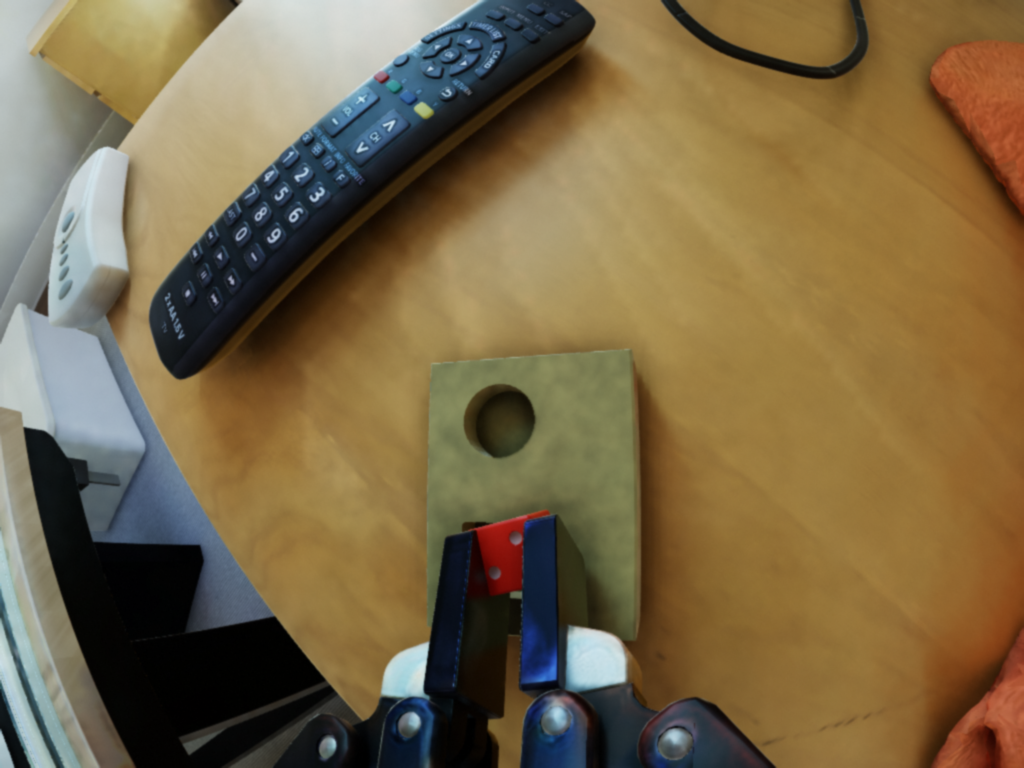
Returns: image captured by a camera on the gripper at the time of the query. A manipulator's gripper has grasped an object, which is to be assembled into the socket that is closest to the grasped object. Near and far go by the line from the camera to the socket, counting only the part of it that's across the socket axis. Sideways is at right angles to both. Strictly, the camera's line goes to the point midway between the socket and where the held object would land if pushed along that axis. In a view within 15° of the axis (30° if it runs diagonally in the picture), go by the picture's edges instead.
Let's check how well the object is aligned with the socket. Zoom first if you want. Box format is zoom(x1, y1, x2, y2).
zoom(430, 430, 680, 680)
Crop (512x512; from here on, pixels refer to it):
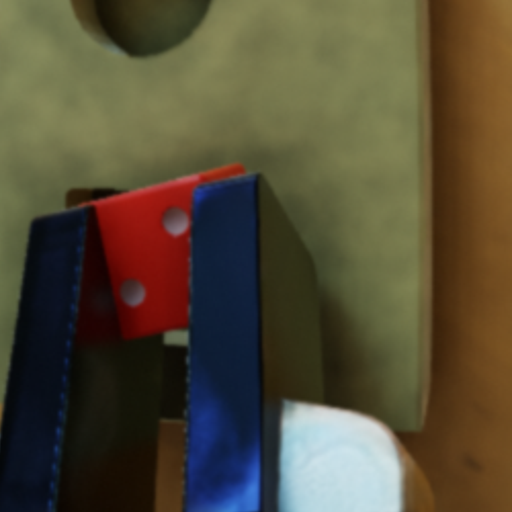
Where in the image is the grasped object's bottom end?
(200, 240)
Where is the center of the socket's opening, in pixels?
(138, 266)
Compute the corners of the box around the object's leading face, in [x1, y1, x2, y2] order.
[125, 161, 279, 315]
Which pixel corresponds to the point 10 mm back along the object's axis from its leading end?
(172, 253)
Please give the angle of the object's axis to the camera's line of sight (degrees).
20
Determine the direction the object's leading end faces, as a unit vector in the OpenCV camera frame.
[0.34, 0.15, 0.93]
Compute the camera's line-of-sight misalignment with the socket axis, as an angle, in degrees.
19
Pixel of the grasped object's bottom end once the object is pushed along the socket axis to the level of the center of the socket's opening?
(205, 238)
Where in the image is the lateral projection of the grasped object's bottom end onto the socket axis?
(133, 268)
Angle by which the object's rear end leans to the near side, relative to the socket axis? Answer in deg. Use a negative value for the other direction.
-5
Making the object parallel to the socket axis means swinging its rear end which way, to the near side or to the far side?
Near side
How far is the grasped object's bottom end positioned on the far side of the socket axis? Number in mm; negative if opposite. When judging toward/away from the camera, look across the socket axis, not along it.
-9.2
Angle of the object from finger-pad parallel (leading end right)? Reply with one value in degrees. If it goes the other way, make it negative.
1
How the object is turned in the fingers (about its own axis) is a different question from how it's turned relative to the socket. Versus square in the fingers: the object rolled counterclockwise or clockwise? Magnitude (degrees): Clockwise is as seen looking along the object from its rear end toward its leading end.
3° counterclockwise
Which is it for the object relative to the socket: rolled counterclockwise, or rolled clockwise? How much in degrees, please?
15° counterclockwise
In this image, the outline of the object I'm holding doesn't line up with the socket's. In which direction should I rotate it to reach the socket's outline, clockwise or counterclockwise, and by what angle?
Clockwise, 15°.
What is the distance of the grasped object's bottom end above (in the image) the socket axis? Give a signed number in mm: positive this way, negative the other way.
0.4
